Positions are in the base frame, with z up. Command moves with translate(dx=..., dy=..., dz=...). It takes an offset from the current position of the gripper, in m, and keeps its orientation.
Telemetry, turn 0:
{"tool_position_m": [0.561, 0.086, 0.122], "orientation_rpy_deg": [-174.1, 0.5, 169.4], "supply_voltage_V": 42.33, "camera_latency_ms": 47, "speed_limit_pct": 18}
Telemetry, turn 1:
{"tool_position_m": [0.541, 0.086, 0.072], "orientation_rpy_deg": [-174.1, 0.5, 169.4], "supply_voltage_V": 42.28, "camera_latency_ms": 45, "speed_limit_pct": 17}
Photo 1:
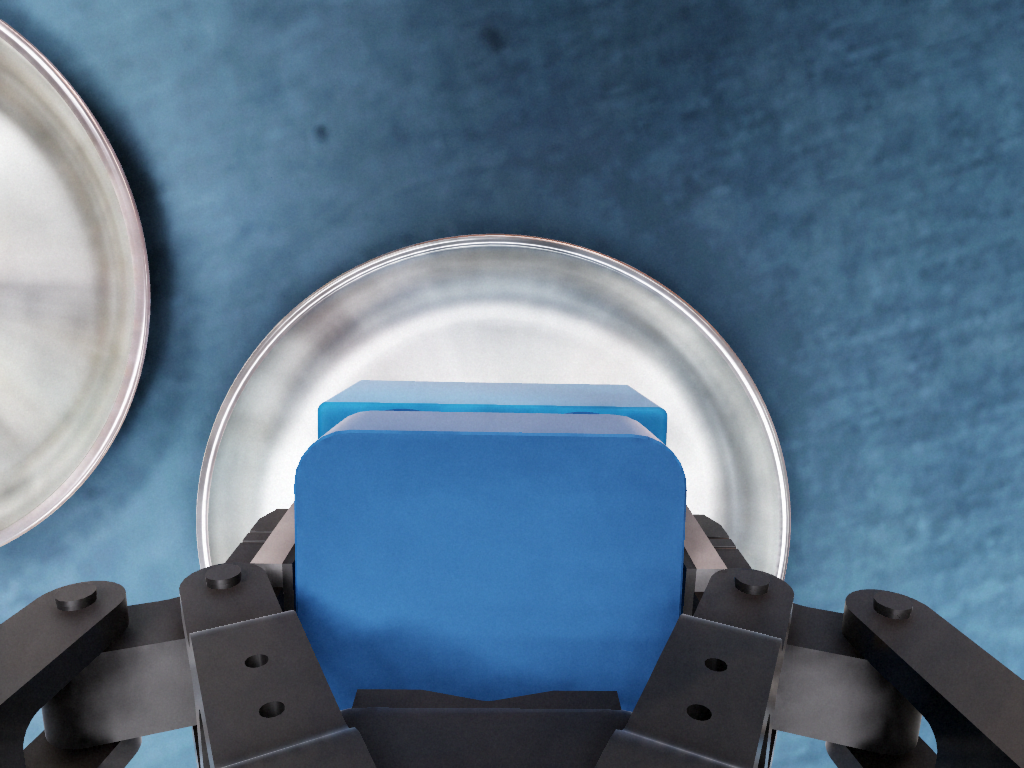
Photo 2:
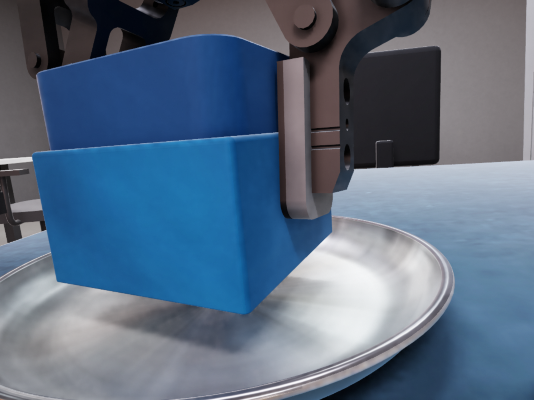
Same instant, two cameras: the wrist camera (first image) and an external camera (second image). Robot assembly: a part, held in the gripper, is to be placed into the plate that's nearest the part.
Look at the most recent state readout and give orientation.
[-174.1, 0.5, 169.4]

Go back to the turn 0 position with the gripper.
translate(dx=0.020, dy=0.000, dz=0.050)

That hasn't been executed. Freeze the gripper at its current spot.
translate(dx=0.000, dy=0.000, dz=0.000)

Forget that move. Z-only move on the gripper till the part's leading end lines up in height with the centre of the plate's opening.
translate(dx=0.000, dy=0.000, dz=-0.003)
